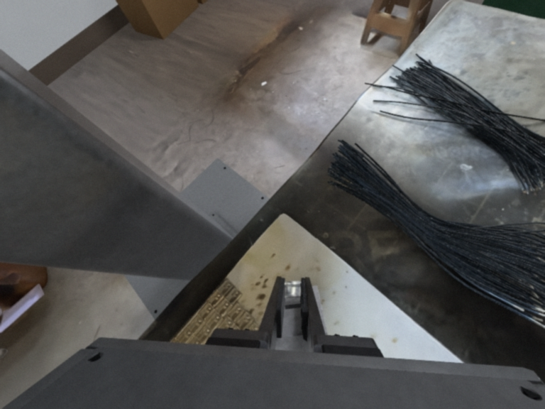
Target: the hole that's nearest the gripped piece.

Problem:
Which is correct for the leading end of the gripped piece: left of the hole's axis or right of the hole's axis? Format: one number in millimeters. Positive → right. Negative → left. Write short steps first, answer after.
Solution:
Leading end at [293, 296], hole at [295, 306]
Gap along the axis ≈ 8.0 mm
Pushed straight in, it lands at [294, 306]
Its miss has a component of 0.1 px left
Scale that way ≈ 1.2 px/mm
Offset = 0.1 / 1.2 = 0.1 mm
=> -0.1

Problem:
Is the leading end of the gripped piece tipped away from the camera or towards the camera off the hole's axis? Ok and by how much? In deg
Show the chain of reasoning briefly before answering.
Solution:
If it were straight, the gripped piece would be seen about 63° from end-on
It's seen about 61° from end-on
Its back end leans 63 - 61 = 2° towards the camera, so its leading end points away from the camera
=> Away, 2°

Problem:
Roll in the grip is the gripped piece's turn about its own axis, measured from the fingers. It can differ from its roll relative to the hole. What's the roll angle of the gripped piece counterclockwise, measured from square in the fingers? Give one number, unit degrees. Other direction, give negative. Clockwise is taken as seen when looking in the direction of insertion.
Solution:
8

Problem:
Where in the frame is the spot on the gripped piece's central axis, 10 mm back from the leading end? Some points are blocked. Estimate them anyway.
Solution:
[293, 285]

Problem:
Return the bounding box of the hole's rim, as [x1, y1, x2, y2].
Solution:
[284, 302, 305, 309]

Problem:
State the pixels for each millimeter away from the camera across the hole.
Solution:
0.6

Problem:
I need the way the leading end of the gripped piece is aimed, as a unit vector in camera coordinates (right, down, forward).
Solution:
[0.01, 1.00, 0.09]

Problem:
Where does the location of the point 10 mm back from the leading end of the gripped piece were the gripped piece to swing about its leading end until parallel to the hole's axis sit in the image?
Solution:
[290, 285]

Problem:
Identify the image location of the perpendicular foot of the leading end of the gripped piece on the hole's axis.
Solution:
[293, 296]
